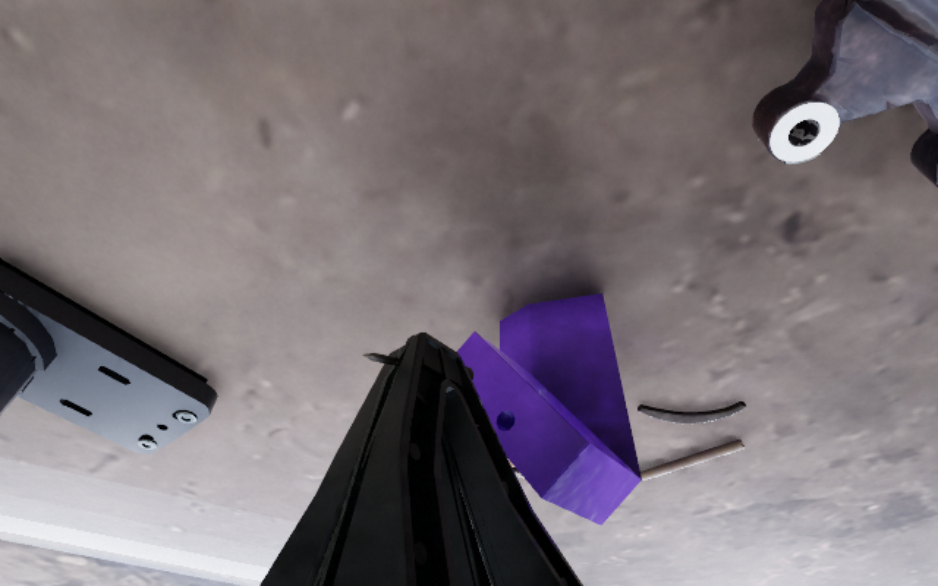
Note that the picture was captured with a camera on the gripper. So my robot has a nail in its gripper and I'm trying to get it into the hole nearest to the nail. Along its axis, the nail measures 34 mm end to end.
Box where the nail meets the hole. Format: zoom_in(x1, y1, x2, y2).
zoom_in(290, 270, 570, 550)
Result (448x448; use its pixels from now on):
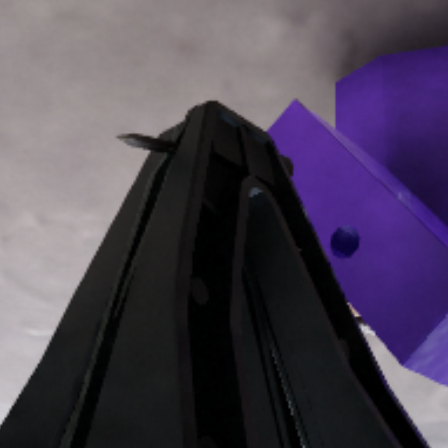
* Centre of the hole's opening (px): (344, 241)
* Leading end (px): (281, 169)
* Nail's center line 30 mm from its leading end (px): (139, 141)
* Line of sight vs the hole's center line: 36°
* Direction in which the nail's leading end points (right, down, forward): [0.55, 0.23, 0.81]
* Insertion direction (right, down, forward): [0.55, 0.47, 0.69]
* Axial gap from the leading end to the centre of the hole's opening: 30 mm
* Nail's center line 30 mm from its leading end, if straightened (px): (142, 78)
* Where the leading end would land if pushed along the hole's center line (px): (382, 236)
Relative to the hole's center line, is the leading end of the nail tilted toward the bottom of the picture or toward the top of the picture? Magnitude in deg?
Up, 12°
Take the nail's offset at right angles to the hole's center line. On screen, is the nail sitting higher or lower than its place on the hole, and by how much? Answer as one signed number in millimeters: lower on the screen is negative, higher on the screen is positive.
+4 mm
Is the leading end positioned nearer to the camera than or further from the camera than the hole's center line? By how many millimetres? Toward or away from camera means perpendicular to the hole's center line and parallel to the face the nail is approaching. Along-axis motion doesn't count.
Nearer, 6 mm
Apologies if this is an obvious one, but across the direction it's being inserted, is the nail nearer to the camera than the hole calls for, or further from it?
nearer
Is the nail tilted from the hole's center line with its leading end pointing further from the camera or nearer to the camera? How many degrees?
Further, 9°
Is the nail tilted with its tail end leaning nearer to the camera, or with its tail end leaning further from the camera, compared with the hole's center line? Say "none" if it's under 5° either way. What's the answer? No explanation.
Nearer
